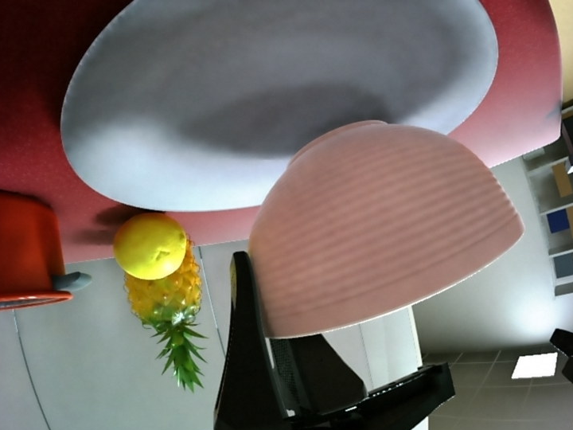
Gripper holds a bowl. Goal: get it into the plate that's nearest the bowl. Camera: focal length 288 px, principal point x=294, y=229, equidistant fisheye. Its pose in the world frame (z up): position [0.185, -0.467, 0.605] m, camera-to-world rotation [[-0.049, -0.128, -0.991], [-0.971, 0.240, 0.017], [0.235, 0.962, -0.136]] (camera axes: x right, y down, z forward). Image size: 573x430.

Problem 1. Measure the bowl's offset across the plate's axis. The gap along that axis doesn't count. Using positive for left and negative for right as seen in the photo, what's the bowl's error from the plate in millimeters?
-22.1 mm
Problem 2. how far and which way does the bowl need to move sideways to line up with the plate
22.1 mm left
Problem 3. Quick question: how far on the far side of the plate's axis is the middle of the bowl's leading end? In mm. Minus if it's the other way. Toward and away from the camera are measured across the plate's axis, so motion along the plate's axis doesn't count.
14.6
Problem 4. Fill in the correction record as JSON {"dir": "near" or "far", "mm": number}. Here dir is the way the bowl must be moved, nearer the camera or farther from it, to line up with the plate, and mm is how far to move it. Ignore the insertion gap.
{"dir": "near", "mm": 14.6}
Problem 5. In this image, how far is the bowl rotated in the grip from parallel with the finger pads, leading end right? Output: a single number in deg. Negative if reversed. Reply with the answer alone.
-12.2
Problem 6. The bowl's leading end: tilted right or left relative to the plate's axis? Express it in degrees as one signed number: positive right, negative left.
-8.0
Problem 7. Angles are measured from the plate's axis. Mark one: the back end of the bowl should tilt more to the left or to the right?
left
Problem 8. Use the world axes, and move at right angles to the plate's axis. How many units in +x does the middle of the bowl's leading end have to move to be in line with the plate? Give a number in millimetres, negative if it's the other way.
11.4
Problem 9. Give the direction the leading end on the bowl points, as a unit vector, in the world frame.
[-0.03, 0.14, -0.99]
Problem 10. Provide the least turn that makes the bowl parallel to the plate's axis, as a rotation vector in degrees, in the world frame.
[-8, -2, 0]
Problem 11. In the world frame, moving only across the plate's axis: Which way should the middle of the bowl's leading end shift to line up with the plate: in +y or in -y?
+y
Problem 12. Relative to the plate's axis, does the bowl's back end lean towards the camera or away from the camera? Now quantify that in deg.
0.7° towards
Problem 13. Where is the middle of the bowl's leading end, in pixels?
x=339, y=151
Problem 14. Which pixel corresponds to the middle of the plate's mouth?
x=294, y=146
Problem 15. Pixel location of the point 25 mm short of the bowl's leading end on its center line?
x=357, y=191
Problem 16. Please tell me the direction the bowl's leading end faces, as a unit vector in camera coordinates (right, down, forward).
[-0.36, -0.92, 0.17]
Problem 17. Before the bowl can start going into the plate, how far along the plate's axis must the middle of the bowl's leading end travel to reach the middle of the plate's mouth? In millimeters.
4.2 mm
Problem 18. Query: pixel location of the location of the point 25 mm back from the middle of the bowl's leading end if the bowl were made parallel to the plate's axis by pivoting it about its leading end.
x=351, y=193
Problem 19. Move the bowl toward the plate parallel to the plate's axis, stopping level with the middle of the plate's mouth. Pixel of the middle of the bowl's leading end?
x=337, y=145
